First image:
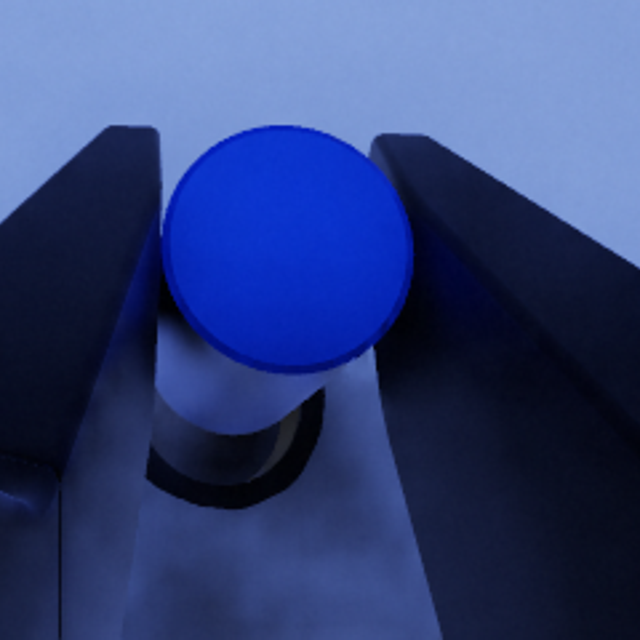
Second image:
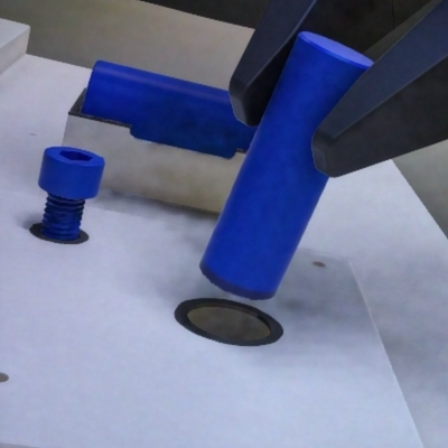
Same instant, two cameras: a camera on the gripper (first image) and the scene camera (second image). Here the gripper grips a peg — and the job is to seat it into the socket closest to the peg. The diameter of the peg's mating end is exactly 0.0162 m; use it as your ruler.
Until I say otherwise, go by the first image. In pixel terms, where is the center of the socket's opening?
(219, 396)

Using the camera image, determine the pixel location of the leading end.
(229, 348)

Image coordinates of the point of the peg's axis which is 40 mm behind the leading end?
(270, 270)

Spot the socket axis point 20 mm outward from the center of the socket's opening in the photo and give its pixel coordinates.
(269, 363)

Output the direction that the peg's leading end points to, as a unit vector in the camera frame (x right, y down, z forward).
[0.01, 0.36, 0.93]

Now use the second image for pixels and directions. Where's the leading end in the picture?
(237, 279)

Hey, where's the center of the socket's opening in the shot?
(229, 321)

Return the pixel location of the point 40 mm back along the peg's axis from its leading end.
(318, 97)

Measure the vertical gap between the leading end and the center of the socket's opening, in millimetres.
10.2 mm

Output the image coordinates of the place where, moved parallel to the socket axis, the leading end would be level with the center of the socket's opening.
(225, 326)

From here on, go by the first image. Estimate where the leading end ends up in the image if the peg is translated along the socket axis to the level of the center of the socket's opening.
(207, 365)

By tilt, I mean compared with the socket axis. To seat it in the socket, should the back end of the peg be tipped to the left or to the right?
right

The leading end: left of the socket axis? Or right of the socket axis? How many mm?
Left, 1.2 mm

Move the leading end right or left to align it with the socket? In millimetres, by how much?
Right, 1.2 mm

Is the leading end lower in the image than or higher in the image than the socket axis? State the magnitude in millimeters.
Higher, 3.1 mm

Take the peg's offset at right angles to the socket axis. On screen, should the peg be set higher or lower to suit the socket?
lower

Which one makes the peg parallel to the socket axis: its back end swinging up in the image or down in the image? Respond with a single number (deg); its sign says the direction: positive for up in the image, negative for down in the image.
3

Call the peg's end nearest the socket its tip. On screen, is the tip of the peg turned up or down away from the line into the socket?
up
